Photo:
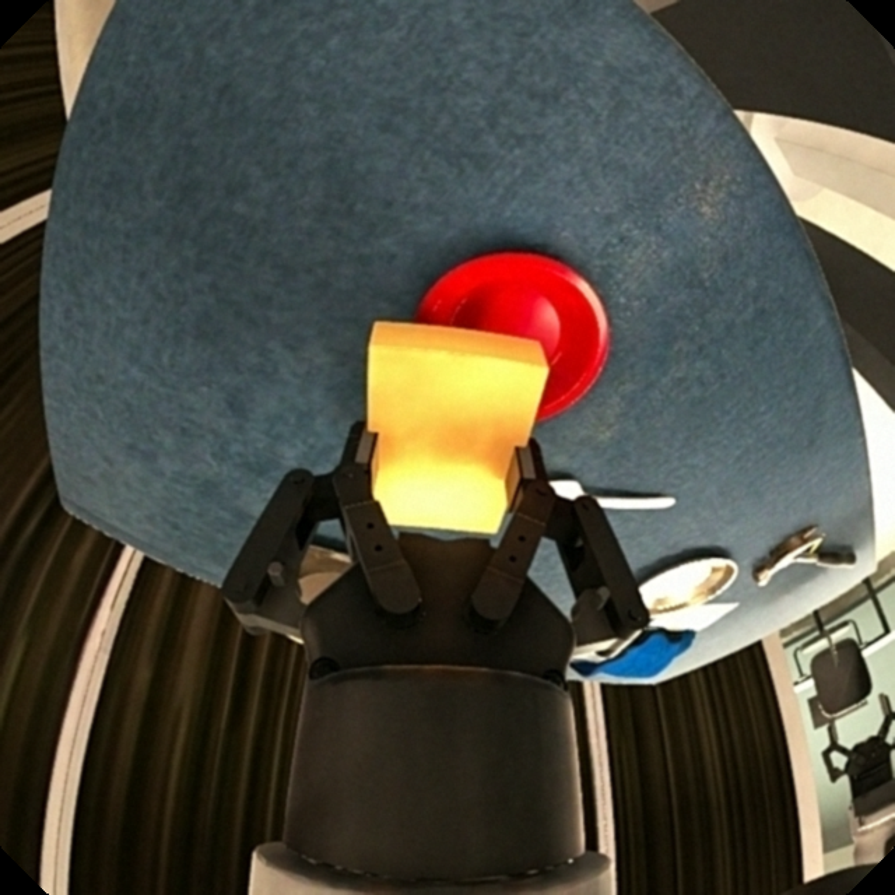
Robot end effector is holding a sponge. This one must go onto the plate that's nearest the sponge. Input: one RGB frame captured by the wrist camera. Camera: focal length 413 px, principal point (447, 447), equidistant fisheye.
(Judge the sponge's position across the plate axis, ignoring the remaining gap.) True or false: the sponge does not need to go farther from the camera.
True

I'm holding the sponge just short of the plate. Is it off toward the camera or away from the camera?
It's off away from the camera.

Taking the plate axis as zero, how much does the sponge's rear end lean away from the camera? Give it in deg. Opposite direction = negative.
-3.5

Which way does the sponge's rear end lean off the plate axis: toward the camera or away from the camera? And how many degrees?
toward, 3.5 degrees

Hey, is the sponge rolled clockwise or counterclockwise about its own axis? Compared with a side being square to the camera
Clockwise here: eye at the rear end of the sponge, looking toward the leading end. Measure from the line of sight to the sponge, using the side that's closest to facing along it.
clockwise
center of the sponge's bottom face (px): (446, 425)
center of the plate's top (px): (511, 349)
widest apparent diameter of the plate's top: 199 px
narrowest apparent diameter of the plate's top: 171 px
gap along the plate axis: 22 mm
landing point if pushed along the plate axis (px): (446, 398)
